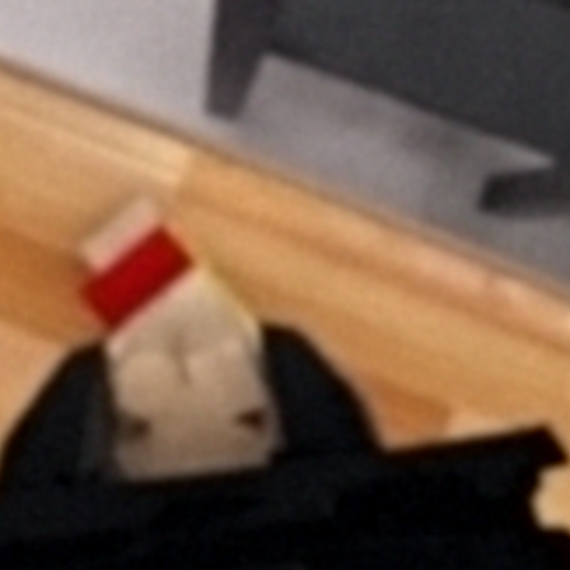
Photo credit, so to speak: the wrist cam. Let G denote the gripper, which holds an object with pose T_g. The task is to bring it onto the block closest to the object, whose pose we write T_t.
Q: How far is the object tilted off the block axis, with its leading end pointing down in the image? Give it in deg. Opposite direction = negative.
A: -10
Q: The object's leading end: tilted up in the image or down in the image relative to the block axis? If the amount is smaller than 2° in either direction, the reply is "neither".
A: Up
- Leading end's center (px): (189, 374)
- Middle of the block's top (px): (190, 355)
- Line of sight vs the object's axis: 18°
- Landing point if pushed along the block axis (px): (189, 354)
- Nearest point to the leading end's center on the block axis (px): (190, 376)
